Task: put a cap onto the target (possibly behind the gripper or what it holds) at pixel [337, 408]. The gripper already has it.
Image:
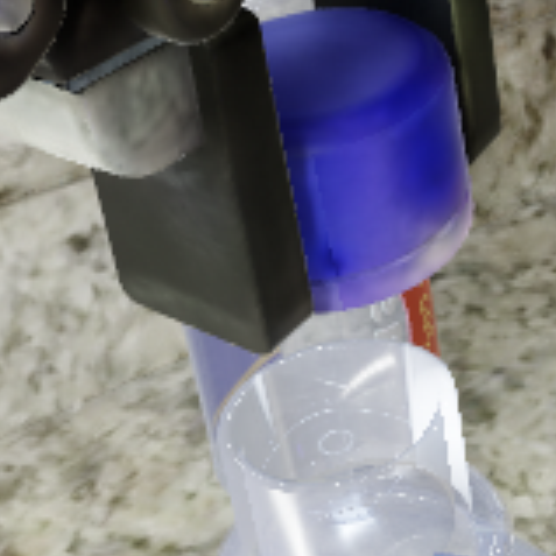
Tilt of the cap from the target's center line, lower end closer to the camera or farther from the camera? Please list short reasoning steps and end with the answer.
If it were straight, the cap would be seen about 60° from end-on
It's seen about 54° from end-on
Its rear end leans 60 - 54 = 6° closer to the camera, so its lower end points farther from the camera
=> Farther
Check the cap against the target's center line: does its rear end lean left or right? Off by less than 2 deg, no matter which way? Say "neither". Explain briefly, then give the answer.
Lower end at (340, 224)
20 mm back along its center line: (311, 75)
If it were straight, that would be at (312, 66)
The difference has a component of 2.7 px left
At about 9.37 px/mm, that's 2.7 / 9.37 = 0.3 mm
Its rear end leans asin(0.3 / 20) = 1° that way, so its lower end points right
=> neither
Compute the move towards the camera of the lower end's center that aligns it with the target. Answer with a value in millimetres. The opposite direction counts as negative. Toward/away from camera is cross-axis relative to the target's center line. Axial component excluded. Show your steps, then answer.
Lower end at (340, 224), target at (337, 408)
Gap along the axis ≈ 12.3 mm
Pushed straight on, it lands at (356, 313)
Its miss has a component of 87.4 px farther from the camera
Scale that way ≈ 5.27 px/mm
Offset = 87.4 / 5.27 = 16.6 mm
=> 16.6
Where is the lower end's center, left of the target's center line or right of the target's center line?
Right
